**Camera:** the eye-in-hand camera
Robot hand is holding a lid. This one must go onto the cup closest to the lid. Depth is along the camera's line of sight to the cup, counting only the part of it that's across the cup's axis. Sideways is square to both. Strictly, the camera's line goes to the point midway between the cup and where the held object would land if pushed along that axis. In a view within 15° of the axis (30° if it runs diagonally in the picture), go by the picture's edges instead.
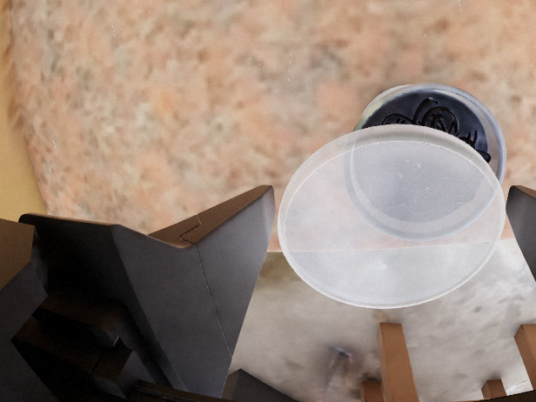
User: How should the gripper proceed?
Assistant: Tilt the lid's rear end 4° right and 10° closer to the camera, pivoting on its leading end. Shift the lid 23 mm right. Then push it straight on.
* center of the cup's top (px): (429, 169)
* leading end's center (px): (392, 228)
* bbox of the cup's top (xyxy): [343, 83, 507, 241]
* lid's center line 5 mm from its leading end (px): (394, 238)
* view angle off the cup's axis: 24°
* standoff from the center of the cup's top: 38 mm
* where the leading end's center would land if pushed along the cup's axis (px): (384, 187)
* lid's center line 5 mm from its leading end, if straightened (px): (394, 236)
